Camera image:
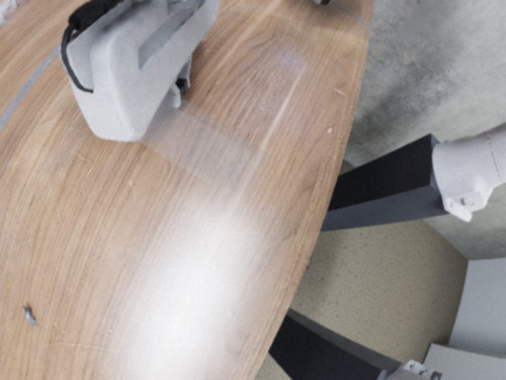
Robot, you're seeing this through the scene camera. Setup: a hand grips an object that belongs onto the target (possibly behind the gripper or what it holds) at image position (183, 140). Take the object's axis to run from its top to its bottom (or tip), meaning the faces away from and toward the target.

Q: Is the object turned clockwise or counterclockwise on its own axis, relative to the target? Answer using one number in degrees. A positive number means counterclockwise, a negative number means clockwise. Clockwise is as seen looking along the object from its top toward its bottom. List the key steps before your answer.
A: Across its bottom, its midline runs from (143, 102) to (258, 176)
Matched to the target, that would run from (142, 103) to (258, 175)
So it's rolled about 1° clockwise
=> -1

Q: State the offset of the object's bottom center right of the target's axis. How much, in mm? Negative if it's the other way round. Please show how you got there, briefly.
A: Bottom at (199, 138), target at (183, 140)
Gap along the axis ≈ 21.1 mm
Pushed straight on, it lands at (198, 145)
Its miss has a component of 15.2 px right
Scale that way ≈ 0.86 px/mm
Offset = 15.2 / 0.86 = 17.7 mm
=> +17.7

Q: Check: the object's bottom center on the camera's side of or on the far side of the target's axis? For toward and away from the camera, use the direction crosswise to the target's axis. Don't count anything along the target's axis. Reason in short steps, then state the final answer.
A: Bottom at (199, 138), target at (183, 140)
Gap along the axis ≈ 21.1 mm
Pushed straight on, it lands at (198, 145)
Its miss has a component of 4.5 px towards the camera
Scale that way ≈ 0.8 px/mm
Offset = 4.5 / 0.8 = 5.6 mm
=> camera's side

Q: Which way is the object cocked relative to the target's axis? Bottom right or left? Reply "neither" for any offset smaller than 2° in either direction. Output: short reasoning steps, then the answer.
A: Bottom at (199, 138)
30 mm back along its center line: (203, 125)
If it were straight, that would be at (201, 125)
The difference has a component of 2.3 px right
At about 1.05 px/mm, that's 2.3 / 1.05 = 2.2 mm
Its top leans asin(2.2 / 30) = 4° that way, so its bottom points left
=> left

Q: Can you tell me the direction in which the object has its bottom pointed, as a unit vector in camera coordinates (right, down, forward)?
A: [-0.35, 0.18, 0.92]

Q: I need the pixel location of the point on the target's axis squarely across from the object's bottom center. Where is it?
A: (183, 132)
